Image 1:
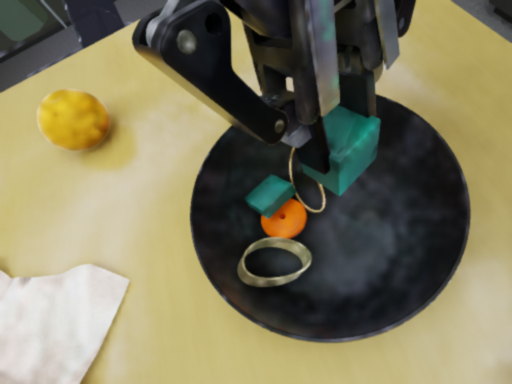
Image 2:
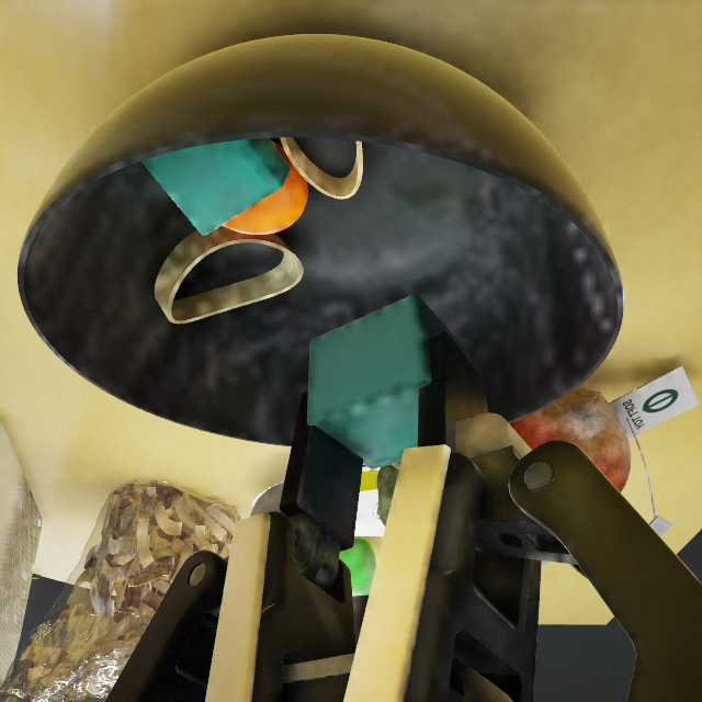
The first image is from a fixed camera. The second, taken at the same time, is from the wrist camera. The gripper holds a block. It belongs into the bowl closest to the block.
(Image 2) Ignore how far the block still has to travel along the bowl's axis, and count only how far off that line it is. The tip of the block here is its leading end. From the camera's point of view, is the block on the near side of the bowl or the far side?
The near side.
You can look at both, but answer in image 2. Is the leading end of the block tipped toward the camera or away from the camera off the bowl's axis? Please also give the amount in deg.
away, 8.0 degrees
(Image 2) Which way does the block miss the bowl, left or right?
right
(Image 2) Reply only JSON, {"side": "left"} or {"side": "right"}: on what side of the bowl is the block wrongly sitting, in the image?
{"side": "right"}
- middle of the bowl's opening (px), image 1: (312, 192)
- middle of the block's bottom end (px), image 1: (338, 165)
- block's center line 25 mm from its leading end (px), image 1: (337, 138)
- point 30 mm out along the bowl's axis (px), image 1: (308, 169)
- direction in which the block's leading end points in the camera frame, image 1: [0.27, 0.53, 0.81]
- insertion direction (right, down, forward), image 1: [0.25, 0.41, 0.88]
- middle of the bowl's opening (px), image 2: (322, 350)
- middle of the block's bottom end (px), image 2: (389, 344)
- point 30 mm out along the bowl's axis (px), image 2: (317, 444)
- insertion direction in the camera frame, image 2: [0.03, -0.87, 0.49]
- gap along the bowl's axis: 4.2 mm
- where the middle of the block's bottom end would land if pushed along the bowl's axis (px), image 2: (389, 332)
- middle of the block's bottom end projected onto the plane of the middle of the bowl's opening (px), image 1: (338, 168)
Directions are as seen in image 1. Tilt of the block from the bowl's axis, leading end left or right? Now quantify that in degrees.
right, 1.9 degrees
